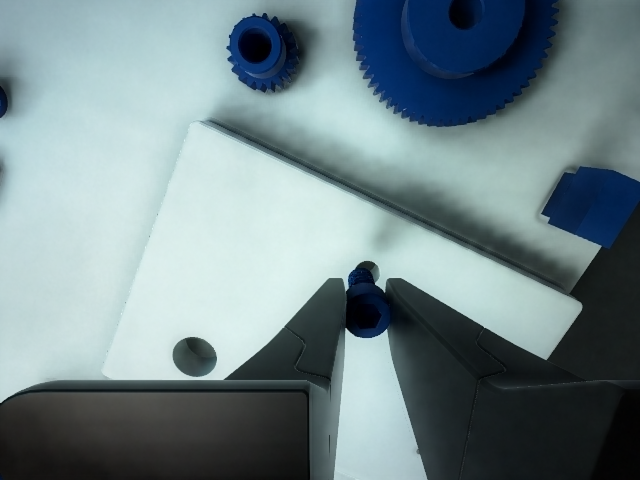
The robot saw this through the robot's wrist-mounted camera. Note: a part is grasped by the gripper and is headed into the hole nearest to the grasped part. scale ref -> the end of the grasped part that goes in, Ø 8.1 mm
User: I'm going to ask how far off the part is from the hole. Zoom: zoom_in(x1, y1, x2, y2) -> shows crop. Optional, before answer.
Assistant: zoom_in(310, 220, 410, 320)
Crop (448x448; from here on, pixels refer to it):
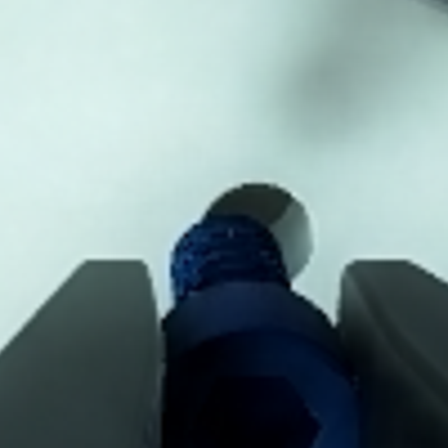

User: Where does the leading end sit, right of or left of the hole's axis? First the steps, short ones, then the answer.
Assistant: Leading end at [226, 263], hole at [256, 238]
Gap along the axis ≈ 11.5 mm
Pushed straight in, it lands at [216, 212]
Its miss has a component of 33.9 px left
Scale that way ≈ 12.77 px/mm
Offset = 33.9 / 12.77 = 2.7 mm
Final answer: left

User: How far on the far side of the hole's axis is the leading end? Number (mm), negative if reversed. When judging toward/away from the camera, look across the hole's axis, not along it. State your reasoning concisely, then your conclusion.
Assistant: Leading end at [226, 263], hole at [256, 238]
Gap along the axis ≈ 11.5 mm
Pushed straight in, it lands at [216, 212]
Its miss has a component of 34.1 px closer to the camera
Scale that way ≈ 12.05 px/mm
Offset = 34.1 / 12.05 = 2.8 mm
Final answer: -2.8

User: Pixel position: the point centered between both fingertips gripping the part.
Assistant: [218, 342]

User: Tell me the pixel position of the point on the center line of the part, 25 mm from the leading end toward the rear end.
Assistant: [250, 407]

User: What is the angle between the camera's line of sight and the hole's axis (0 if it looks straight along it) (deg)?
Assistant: 20°

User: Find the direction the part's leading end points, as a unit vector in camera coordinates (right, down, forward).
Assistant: [0.04, -0.24, 0.97]

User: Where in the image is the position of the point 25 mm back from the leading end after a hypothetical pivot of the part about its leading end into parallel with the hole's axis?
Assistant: [254, 412]

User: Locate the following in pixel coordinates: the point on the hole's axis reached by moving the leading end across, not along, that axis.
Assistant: [270, 291]
